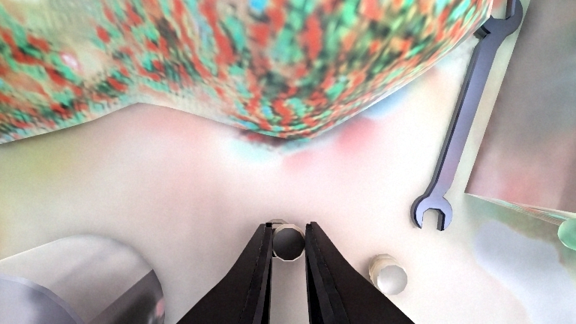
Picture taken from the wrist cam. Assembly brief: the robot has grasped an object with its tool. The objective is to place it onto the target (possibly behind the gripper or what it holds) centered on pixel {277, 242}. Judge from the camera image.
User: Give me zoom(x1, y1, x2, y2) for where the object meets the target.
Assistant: zoom(230, 190, 330, 290)
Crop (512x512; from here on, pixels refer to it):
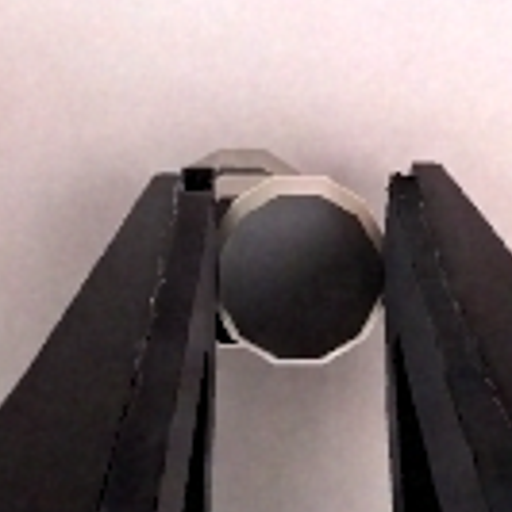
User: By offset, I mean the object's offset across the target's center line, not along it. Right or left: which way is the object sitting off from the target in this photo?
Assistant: right
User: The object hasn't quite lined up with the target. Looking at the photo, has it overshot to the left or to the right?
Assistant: It has overshot to the right.
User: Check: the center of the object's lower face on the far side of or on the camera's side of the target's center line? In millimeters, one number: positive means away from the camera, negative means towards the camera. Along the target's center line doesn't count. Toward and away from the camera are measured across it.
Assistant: -1.9
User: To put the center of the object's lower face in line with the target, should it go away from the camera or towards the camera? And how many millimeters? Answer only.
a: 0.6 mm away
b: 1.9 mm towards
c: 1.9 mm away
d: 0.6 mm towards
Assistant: c
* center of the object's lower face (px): (298, 261)
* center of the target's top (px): (243, 269)
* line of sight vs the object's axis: 15.9°
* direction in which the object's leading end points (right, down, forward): [-0.02, 0.08, 1.00]
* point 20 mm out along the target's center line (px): (236, 372)
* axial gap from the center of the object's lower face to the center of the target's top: 2.9 mm
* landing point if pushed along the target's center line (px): (297, 249)
